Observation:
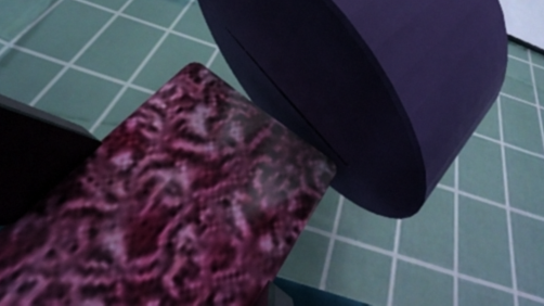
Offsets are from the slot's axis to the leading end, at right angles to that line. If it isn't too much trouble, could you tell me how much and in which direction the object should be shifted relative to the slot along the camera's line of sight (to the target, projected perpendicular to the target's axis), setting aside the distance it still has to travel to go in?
6.3 mm toward the camera
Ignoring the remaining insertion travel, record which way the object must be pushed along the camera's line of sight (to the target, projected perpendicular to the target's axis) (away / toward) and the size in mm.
Toward, 6.3 mm
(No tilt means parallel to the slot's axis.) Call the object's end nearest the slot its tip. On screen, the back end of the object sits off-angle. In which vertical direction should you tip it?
Up
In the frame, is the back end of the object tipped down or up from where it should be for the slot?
down
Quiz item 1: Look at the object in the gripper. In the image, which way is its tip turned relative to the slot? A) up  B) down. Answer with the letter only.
A
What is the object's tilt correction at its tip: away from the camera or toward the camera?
The tip needs 1.8° toward the camera.
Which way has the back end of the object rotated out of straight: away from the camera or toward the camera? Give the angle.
Toward the camera, 1.8°
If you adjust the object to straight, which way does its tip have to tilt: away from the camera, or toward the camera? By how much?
Toward the camera, 1.8 degrees
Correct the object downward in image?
No
